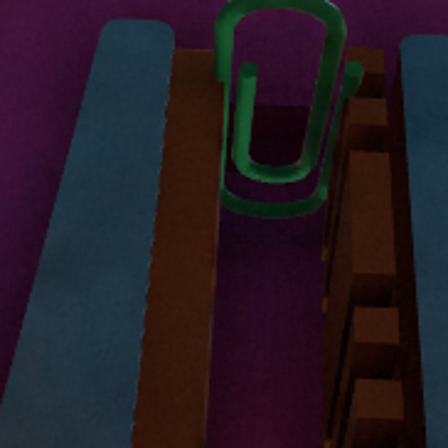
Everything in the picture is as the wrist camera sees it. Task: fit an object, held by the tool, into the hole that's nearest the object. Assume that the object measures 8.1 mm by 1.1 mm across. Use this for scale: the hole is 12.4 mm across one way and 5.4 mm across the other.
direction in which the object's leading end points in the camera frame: [-0.03, 0.36, 0.93]
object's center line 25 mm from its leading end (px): (293, 36)
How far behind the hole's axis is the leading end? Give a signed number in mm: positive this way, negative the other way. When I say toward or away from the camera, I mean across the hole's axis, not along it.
-6.1
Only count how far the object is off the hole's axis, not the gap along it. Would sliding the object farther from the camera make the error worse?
No
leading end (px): (266, 213)
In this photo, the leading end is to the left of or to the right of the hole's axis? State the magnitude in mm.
right, 2.8 mm
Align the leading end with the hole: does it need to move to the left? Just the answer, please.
yes
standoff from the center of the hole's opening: 1.4 mm
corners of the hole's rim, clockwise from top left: (147, 100), (319, 106), (318, 175), (143, 168)
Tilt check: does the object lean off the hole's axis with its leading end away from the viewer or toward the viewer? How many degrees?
toward, 1 degree
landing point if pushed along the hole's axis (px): (265, 220)
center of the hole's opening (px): (232, 137)
